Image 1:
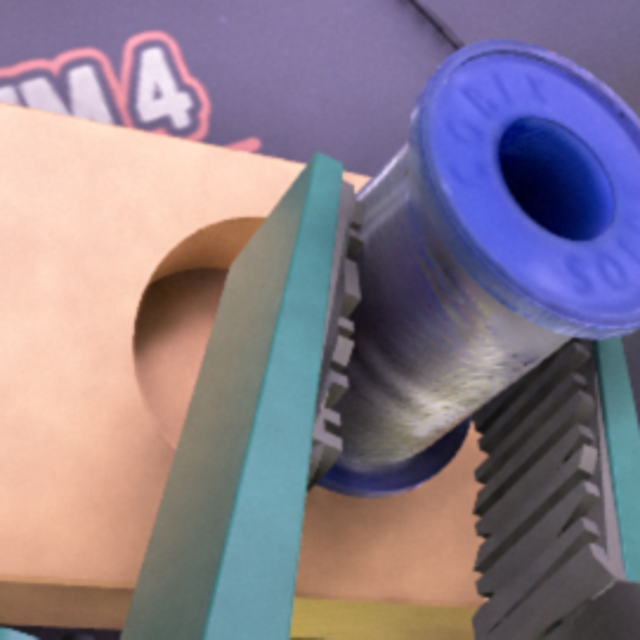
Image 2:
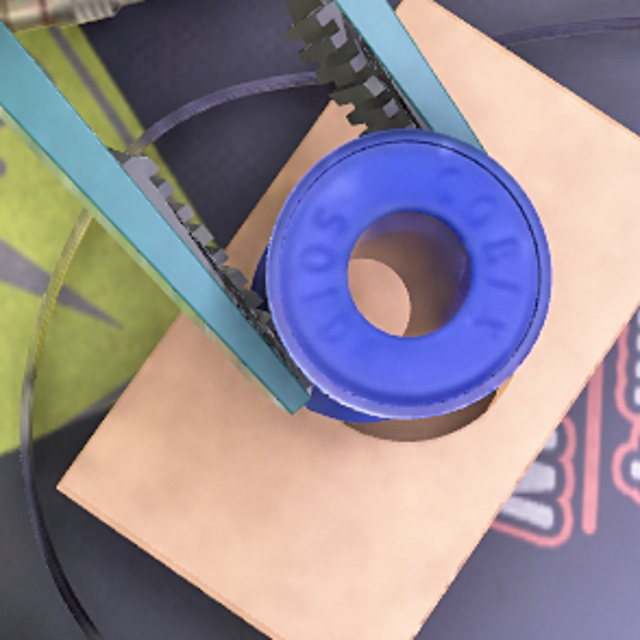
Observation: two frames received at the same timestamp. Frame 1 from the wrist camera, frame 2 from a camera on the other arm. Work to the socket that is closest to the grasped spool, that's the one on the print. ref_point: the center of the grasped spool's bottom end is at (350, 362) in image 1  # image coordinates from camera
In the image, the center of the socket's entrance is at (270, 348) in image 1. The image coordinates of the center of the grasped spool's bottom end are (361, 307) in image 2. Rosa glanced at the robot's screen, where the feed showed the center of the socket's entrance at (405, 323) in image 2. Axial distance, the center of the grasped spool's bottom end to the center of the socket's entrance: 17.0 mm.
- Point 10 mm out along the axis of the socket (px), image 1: (295, 326)
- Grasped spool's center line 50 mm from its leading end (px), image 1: (547, 183)
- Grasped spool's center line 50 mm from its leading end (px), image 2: (410, 278)
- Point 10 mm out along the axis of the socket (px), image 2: (410, 311)
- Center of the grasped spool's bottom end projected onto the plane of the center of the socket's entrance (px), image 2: (355, 327)
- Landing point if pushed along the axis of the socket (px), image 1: (304, 397)
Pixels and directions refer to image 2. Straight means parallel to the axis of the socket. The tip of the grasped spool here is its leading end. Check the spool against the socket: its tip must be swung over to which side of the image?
Right
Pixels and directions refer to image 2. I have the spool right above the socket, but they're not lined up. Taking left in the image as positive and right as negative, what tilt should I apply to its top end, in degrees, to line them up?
4°
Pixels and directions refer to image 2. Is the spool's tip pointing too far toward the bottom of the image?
No
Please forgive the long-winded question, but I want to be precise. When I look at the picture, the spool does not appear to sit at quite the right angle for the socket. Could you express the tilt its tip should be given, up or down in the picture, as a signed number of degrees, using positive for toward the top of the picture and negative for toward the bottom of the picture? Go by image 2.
-8°
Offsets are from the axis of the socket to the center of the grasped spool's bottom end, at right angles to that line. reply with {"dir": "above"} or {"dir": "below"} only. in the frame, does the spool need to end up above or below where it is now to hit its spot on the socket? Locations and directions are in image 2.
{"dir": "above"}
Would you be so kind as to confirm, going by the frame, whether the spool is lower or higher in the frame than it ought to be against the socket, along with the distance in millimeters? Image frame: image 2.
Lower, 0.9 mm
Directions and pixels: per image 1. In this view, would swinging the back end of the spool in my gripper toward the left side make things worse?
No
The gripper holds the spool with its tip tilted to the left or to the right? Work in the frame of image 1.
The tip is tilted to the left.
